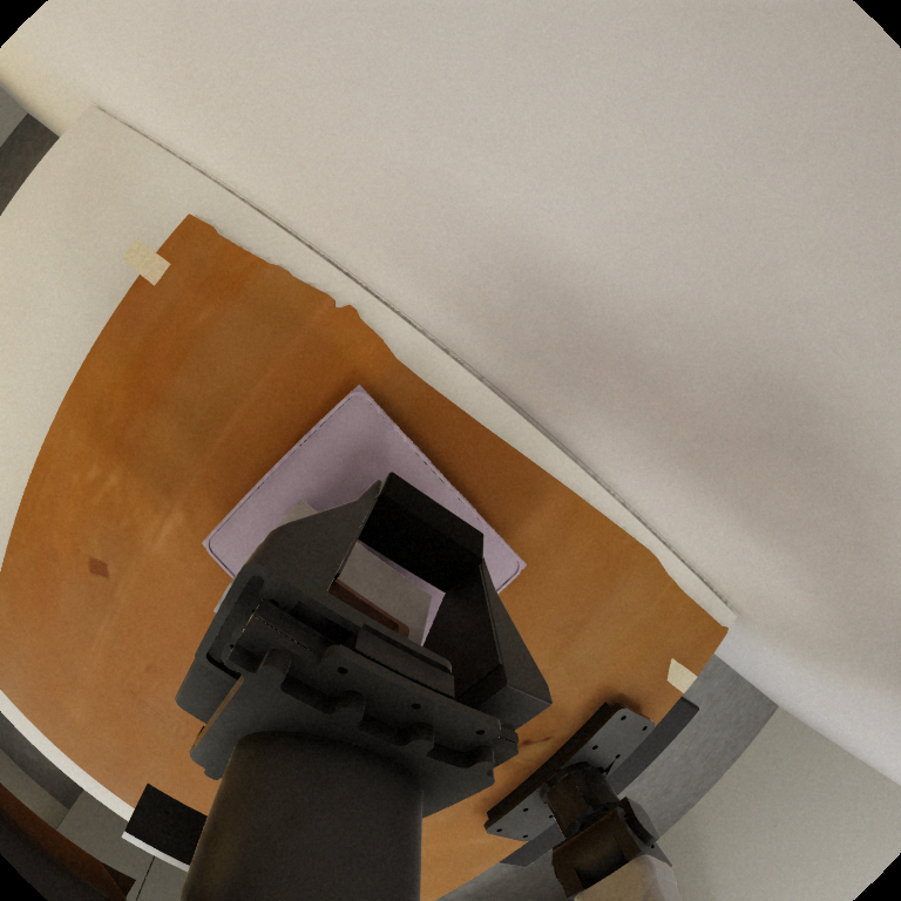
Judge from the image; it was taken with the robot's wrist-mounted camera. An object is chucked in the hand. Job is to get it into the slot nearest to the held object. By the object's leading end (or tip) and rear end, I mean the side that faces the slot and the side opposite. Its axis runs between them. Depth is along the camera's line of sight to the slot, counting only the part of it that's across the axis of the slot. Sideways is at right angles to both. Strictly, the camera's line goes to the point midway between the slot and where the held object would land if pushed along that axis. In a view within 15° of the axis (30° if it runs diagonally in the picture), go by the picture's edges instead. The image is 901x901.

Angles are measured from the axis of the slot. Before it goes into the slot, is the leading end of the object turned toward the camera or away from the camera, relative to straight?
away

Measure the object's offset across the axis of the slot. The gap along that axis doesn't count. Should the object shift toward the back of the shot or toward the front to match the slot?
Toward the front

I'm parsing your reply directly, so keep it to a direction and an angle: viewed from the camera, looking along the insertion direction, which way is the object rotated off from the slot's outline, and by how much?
counterclockwise 4°

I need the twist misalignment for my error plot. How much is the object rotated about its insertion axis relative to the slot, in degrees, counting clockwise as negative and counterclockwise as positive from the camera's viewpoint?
4°
